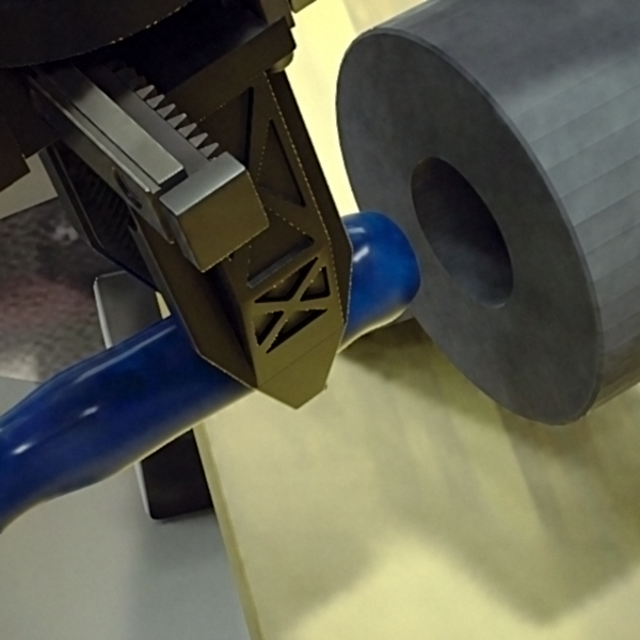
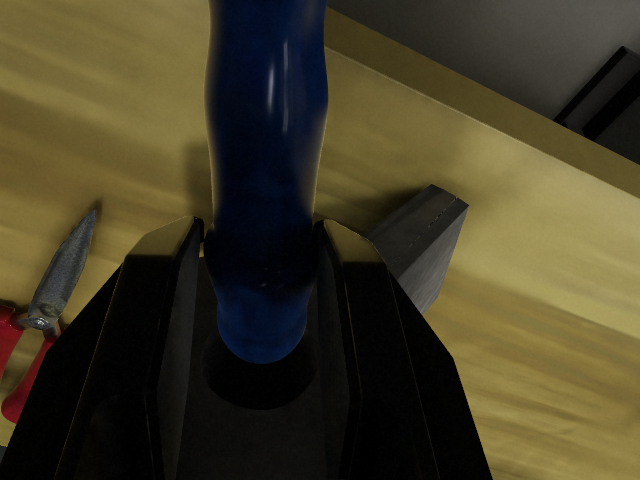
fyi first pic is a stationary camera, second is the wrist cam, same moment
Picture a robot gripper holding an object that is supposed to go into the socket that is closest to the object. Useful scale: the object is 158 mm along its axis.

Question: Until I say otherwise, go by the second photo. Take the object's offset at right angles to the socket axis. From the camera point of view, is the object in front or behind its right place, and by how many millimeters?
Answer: In front, 3.4 mm

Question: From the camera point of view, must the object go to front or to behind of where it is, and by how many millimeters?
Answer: To behind, 3.4 mm
